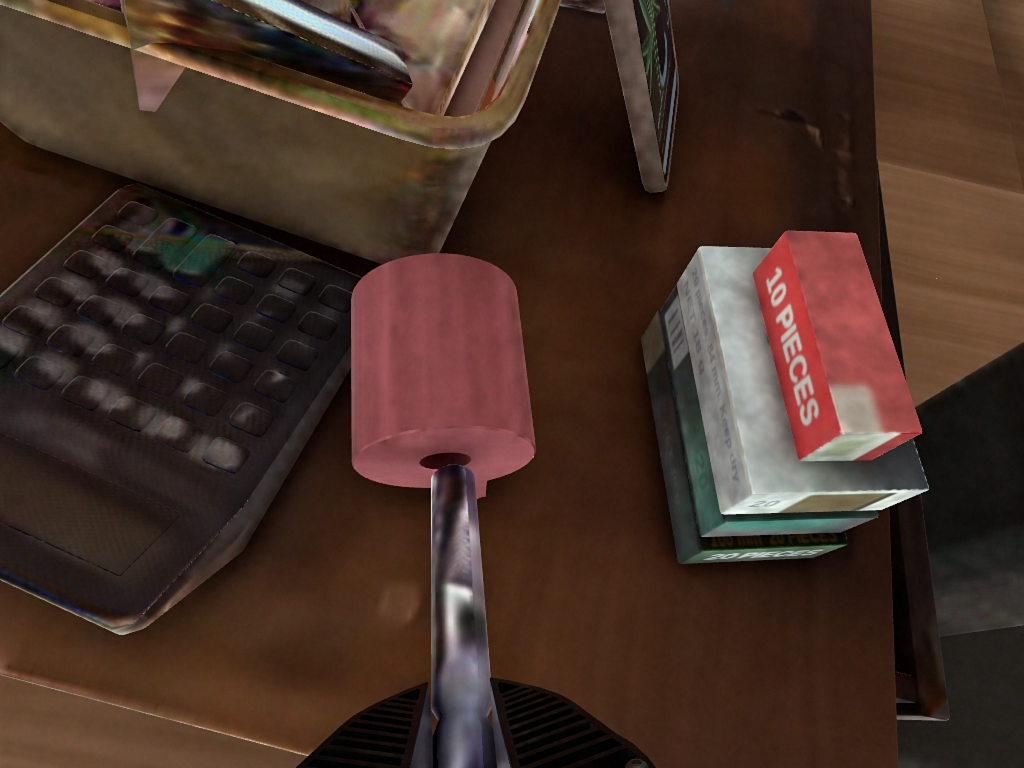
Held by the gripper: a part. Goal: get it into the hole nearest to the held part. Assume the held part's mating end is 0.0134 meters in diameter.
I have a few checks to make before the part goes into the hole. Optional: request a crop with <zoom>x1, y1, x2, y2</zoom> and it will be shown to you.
<zoom>320, 370, 550, 600</zoom>
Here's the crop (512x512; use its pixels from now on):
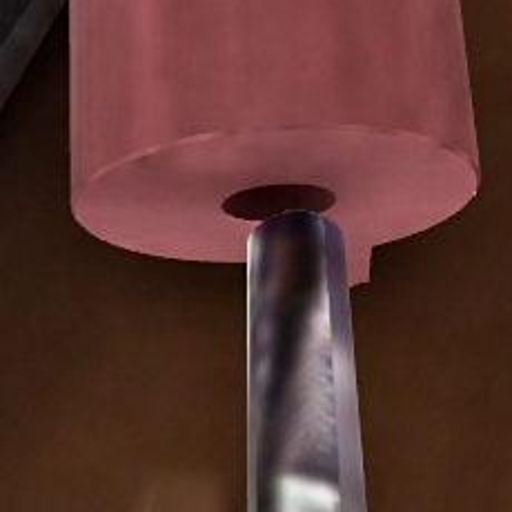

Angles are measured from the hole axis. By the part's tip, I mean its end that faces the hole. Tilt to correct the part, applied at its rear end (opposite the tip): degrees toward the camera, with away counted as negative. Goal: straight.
-21°

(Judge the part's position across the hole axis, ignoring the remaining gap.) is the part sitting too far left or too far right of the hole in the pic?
too far right

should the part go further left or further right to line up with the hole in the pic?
further left

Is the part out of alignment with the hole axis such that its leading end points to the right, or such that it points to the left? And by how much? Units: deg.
right, 1°

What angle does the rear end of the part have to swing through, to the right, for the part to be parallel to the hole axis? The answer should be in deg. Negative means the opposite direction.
1

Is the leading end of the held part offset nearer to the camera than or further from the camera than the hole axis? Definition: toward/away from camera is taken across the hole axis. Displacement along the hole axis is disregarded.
nearer
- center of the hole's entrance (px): (279, 203)
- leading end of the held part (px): (295, 228)
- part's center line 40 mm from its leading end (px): (306, 500)
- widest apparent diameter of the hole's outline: 116 px
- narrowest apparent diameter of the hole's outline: 37 px
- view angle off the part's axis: 51°
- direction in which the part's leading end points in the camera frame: [-0.09, -0.69, 0.71]
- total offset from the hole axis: 2.7 mm
